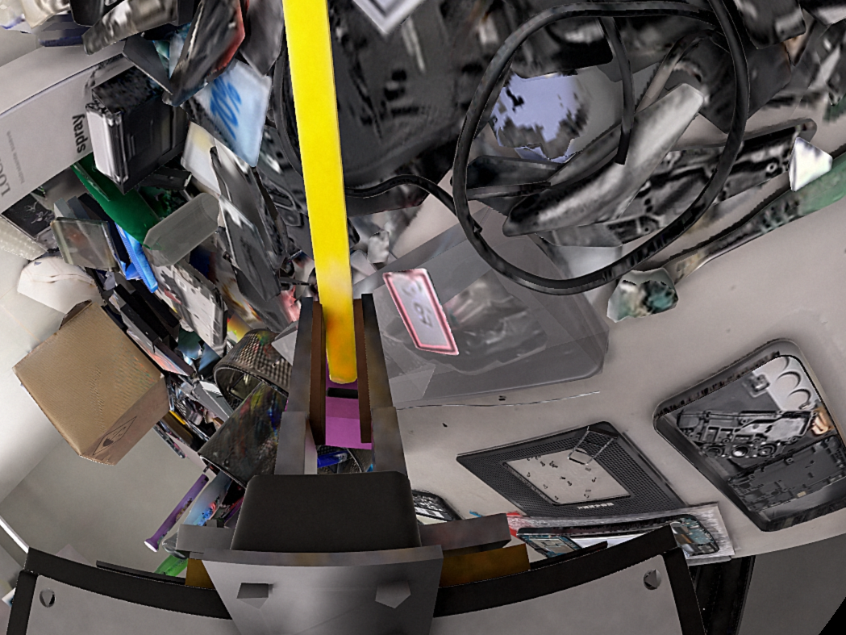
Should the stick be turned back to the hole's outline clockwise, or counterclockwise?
clockwise
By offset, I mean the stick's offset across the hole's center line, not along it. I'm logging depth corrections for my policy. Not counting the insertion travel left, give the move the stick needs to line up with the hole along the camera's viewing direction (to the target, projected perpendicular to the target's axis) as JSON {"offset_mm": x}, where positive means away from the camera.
{"offset_mm": -2.3}
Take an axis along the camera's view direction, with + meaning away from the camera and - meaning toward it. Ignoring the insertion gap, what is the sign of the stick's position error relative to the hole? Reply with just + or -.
+
